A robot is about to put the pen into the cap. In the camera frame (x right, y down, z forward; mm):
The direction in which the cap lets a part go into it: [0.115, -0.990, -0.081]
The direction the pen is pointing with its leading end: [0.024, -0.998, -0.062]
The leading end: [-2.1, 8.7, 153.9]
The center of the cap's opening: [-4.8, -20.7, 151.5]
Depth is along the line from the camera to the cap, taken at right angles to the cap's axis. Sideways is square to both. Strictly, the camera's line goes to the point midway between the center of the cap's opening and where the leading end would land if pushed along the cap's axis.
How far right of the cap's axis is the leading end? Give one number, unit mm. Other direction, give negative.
6.0
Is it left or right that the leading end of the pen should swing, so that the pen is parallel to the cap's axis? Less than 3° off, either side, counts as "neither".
Right
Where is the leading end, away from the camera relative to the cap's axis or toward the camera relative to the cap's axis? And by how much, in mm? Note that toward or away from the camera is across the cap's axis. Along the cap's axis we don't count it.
Toward, 0.2 mm
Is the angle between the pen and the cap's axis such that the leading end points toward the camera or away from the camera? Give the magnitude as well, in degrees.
Away, 1.2°
